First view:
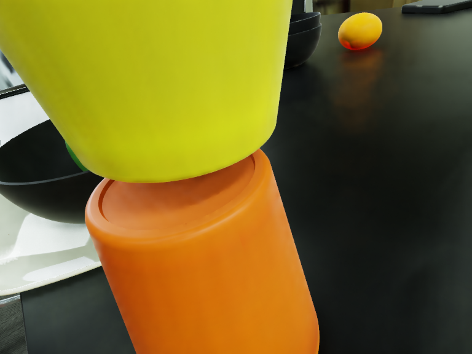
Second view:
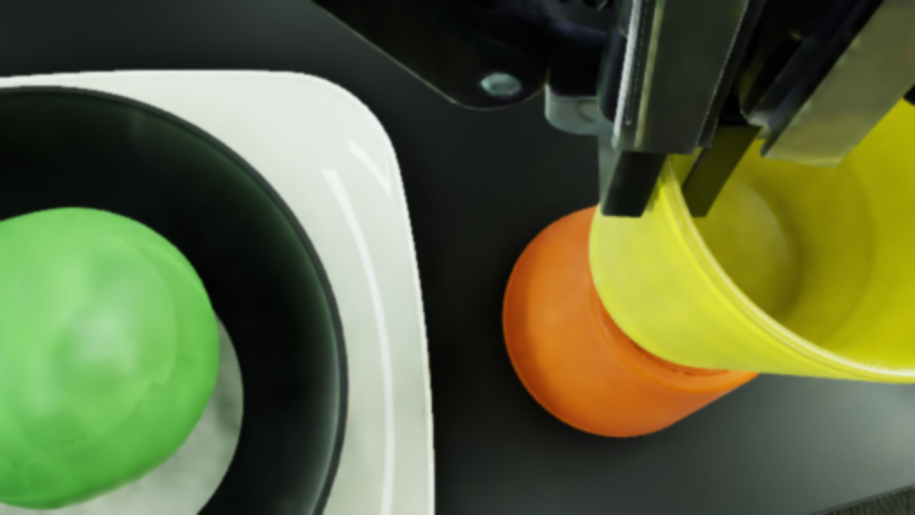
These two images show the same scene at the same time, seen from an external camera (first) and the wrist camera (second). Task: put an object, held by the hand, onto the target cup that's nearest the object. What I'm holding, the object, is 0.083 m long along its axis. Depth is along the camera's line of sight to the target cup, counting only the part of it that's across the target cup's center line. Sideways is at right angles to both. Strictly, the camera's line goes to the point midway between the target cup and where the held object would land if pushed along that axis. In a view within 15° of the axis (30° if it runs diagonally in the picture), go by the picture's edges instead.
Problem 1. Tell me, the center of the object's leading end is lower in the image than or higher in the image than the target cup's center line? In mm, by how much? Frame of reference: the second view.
higher, 6 mm
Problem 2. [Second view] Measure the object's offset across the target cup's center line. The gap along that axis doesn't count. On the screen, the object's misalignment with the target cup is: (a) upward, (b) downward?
(a) upward
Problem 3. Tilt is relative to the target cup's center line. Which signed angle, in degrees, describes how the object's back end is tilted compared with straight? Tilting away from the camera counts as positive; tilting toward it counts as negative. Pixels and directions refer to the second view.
+5°
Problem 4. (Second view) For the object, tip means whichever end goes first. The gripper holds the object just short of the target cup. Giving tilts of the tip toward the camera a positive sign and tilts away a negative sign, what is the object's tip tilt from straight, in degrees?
+5°
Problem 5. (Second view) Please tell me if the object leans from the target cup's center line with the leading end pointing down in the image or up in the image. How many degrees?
down, 1°
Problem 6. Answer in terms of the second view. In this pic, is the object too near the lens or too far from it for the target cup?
Too near
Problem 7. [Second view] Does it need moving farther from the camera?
Yes.
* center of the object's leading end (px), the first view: (181, 130)
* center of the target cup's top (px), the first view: (178, 174)
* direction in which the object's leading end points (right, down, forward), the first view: [0.10, 0.82, 0.56]
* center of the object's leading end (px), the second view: (696, 256)
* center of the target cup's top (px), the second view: (697, 284)
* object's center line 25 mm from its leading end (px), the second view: (738, 231)
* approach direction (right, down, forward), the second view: [-0.08, 0.17, 0.98]
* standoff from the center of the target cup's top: 11 mm
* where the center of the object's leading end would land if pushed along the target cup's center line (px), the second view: (682, 264)
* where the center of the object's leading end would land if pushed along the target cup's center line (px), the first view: (191, 163)
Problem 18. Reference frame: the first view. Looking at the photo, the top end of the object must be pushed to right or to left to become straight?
left
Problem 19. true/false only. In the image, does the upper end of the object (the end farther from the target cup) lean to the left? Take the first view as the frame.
false
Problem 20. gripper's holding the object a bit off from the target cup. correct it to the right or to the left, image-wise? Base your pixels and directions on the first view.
to the left
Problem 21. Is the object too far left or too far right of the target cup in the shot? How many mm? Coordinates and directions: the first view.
Right, 5 mm
